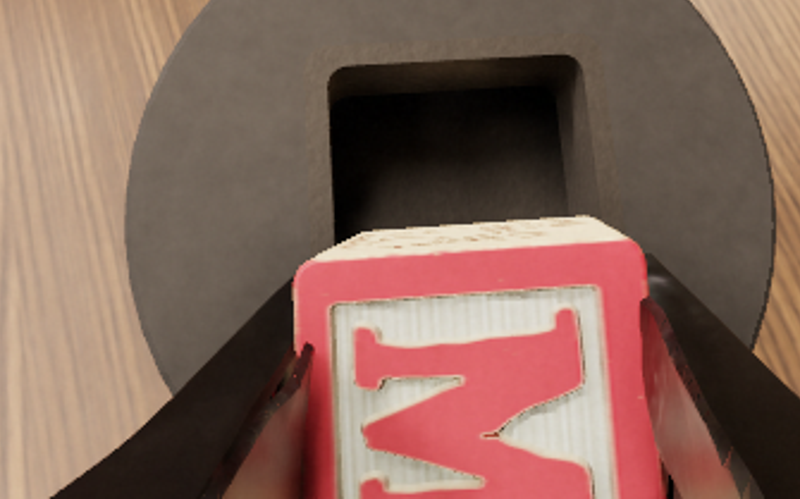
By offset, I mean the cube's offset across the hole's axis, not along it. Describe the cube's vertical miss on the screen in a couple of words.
Too far down

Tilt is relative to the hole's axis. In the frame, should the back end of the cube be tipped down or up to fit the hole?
up

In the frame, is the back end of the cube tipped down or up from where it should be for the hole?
down

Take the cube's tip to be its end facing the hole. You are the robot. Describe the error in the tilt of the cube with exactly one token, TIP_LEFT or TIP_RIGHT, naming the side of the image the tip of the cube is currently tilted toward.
TIP_RIGHT

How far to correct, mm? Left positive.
0.8 mm
